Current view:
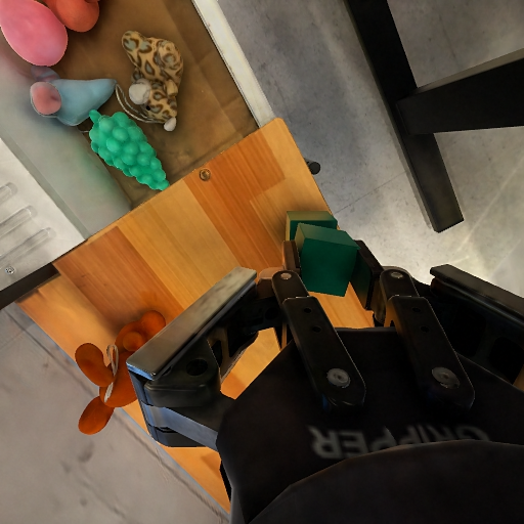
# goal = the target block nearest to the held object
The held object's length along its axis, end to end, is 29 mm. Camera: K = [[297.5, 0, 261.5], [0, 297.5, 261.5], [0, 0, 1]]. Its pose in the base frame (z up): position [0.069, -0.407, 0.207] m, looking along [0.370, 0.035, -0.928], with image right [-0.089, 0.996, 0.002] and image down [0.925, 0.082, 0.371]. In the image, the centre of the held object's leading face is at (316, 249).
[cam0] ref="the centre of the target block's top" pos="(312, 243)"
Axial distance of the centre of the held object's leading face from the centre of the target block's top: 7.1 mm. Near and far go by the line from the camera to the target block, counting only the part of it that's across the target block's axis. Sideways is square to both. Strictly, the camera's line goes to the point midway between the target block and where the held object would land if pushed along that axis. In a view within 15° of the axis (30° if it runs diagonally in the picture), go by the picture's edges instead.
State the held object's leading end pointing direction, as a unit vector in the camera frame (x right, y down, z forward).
[0.00, -0.39, 0.92]
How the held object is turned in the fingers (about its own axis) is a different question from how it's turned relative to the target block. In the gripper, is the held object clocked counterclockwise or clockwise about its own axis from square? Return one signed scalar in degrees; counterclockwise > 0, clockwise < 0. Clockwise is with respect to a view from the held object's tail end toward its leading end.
-12
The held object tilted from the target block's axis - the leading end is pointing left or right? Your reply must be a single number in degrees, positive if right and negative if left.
0
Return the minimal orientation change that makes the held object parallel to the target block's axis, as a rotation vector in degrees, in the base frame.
[0, -1, 0]
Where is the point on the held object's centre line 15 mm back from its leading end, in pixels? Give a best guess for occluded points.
(320, 258)
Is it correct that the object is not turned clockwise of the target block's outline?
No
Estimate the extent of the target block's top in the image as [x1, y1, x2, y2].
[288, 220, 338, 265]
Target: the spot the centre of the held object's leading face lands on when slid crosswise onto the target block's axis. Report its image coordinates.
(314, 247)
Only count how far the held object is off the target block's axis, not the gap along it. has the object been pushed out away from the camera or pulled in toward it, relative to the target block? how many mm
pushed out away from the camera, 1.8 mm
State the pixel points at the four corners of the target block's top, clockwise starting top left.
(289, 220), (338, 220), (333, 265), (288, 265)
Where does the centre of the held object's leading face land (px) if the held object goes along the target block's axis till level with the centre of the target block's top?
(314, 245)
